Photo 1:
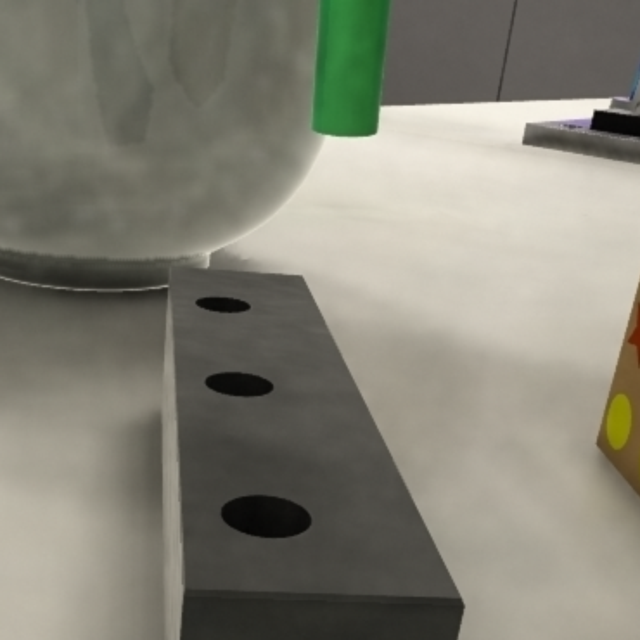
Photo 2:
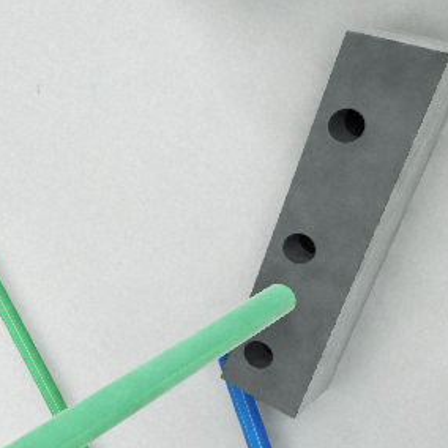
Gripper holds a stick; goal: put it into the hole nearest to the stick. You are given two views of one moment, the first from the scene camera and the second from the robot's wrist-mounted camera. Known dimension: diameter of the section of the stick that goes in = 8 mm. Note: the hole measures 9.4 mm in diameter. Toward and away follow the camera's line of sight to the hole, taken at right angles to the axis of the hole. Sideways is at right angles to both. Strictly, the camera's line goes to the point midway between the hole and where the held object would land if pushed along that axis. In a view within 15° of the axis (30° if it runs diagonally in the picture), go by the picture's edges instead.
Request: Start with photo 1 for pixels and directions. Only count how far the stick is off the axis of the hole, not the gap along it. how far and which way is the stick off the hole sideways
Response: 9.9 mm right

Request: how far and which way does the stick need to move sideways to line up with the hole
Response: 9.9 mm left

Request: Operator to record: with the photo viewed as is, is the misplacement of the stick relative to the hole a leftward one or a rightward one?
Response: Rightward

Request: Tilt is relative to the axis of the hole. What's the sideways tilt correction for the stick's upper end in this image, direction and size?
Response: Right, 2.6°

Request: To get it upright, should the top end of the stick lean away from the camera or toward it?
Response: away
